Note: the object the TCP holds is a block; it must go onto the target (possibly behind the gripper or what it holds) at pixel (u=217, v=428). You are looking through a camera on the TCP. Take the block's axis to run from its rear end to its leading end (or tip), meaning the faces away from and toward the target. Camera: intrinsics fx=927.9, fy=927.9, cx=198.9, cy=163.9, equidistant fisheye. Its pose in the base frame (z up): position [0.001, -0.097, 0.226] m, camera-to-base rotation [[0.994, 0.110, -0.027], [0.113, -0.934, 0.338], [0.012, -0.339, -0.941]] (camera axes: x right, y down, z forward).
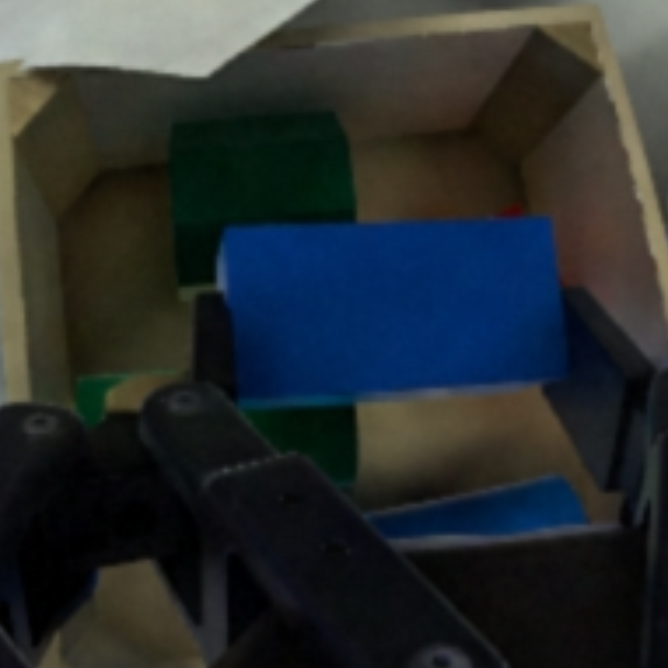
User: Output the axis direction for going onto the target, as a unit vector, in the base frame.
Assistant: [0.00, 0.00, -1.00]
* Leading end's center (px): (367,330)
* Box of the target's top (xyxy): [74, 393, 357, 463]
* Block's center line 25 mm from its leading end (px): (397,308)
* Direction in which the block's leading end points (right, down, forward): [-0.03, 0.32, 0.95]
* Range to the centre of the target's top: 19.3 cm
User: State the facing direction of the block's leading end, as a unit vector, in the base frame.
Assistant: [-0.02, 0.02, -1.00]
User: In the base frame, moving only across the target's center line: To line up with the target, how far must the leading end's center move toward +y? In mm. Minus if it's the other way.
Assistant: -21.4
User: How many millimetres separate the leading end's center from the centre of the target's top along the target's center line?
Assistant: Can't tell exactly from nearly end-on: roughly 10 to 30 mm. A look from the side would settle it.
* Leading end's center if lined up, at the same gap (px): (219,424)
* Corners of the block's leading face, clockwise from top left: (216,263), (499,253), (512,392), (221,409)
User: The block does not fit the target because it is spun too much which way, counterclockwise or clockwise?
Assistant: clockwise
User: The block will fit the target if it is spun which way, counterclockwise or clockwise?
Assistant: counterclockwise
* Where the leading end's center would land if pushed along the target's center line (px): (355,340)
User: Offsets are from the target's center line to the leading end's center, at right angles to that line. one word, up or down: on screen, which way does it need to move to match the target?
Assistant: down
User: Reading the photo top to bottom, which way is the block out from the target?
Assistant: Toward the top
